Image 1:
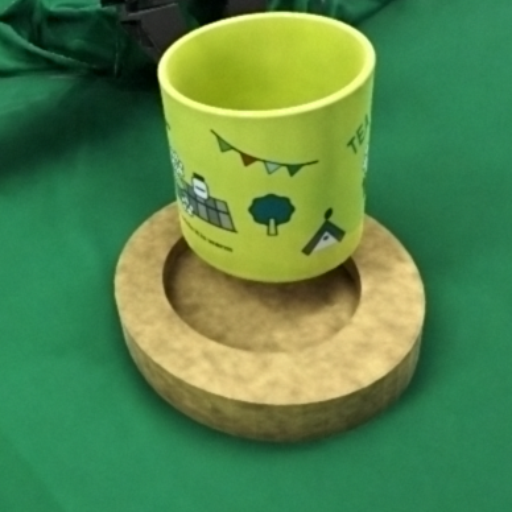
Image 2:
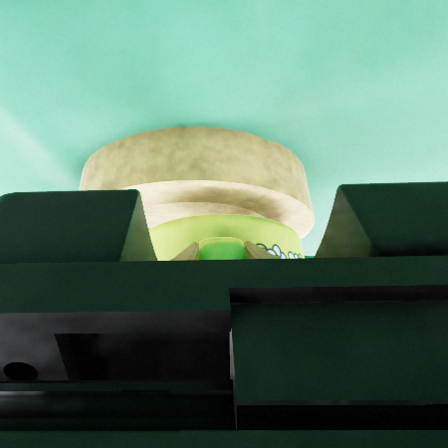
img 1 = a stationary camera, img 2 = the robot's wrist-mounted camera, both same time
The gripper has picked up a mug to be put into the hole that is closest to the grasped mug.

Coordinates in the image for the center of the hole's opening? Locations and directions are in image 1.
(256, 275)
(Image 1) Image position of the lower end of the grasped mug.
(267, 222)
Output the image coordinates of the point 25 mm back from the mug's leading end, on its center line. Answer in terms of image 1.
(265, 184)
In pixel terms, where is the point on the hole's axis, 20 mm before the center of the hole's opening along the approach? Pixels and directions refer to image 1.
(254, 246)
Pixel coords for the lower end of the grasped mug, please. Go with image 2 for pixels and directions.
(218, 241)
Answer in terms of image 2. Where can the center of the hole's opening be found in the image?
(193, 231)
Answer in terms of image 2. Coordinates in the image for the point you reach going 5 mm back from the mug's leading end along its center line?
(219, 251)
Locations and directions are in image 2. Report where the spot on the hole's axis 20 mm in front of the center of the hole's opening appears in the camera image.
(193, 268)
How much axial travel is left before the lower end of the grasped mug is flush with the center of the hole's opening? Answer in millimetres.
12 mm
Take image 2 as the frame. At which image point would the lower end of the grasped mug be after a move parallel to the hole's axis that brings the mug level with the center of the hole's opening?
(217, 218)
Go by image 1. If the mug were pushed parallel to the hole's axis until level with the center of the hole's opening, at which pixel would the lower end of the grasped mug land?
(268, 239)
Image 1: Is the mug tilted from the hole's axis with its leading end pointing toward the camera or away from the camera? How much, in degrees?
0.5 degrees toward
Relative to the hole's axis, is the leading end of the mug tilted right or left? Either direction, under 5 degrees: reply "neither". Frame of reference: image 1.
neither
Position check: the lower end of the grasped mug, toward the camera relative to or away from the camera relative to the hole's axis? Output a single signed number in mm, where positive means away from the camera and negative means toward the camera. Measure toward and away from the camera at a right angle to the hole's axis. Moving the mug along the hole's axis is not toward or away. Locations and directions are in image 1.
25
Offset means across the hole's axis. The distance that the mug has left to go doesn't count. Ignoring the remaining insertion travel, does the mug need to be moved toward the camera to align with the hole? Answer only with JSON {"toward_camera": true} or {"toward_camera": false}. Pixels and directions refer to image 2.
{"toward_camera": false}
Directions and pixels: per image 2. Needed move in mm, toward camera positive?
-22 mm
